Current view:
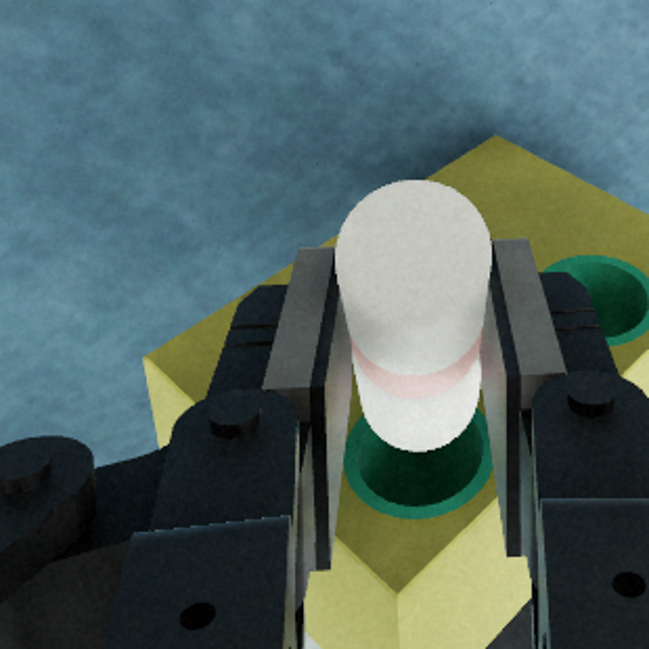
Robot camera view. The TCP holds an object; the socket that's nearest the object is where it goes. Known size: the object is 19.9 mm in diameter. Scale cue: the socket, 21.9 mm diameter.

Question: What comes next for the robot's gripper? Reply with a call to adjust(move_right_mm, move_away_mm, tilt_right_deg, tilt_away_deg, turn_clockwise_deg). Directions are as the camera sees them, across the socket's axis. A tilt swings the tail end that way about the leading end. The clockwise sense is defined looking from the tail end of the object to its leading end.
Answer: adjust(-0.4, -0.2, 0, 27, 0)

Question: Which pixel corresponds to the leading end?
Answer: [420, 389]

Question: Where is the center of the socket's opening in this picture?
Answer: [420, 450]

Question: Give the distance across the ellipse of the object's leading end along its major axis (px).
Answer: 124

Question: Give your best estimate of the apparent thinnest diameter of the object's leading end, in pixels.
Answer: 117

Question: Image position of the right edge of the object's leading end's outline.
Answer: [479, 384]

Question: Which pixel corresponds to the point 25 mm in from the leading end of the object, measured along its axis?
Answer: [417, 341]

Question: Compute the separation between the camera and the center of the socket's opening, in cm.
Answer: 20.5 cm

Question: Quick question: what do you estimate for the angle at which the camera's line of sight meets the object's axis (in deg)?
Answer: 16

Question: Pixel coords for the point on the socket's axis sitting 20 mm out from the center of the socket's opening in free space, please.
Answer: [416, 365]

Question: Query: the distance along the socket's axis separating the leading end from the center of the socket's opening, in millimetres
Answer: 14

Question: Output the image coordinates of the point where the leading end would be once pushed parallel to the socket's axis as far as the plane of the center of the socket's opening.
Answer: [422, 449]

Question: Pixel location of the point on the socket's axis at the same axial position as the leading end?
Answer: [417, 390]

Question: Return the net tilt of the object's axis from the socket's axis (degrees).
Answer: 27
